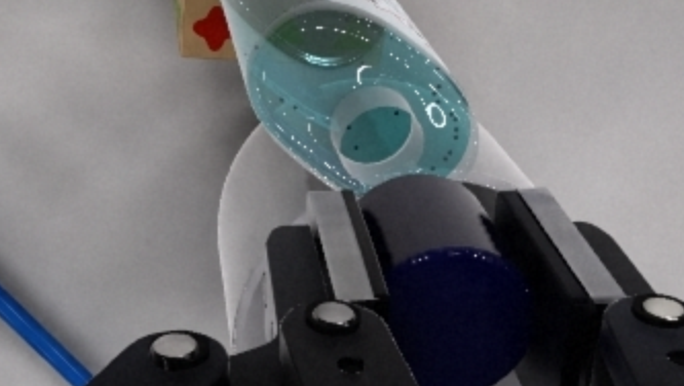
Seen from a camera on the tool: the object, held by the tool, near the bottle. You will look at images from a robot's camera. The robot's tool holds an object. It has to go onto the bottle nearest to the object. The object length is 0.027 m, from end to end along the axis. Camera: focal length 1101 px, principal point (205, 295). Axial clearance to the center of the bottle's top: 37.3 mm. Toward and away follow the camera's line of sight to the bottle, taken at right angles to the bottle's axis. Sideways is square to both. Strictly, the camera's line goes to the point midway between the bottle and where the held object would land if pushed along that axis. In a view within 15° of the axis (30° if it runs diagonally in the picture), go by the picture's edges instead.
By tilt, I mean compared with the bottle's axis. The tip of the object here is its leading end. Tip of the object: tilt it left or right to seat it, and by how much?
Left by 2°
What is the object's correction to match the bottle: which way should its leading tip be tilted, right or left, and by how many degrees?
Left, 2 degrees
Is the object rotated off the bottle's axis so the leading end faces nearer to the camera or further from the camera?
further
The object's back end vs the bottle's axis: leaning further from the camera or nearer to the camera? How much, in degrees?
3° nearer
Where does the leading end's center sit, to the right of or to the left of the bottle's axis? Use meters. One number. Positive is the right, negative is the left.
-0.0029
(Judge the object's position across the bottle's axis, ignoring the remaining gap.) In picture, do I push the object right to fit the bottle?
Yes
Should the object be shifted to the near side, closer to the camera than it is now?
Yes
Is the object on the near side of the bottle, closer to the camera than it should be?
No
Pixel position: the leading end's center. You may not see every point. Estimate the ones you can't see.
(412, 243)
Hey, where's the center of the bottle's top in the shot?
(372, 125)
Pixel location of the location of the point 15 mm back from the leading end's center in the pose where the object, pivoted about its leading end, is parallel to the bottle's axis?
(436, 292)
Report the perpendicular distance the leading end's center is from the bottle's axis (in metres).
0.0044
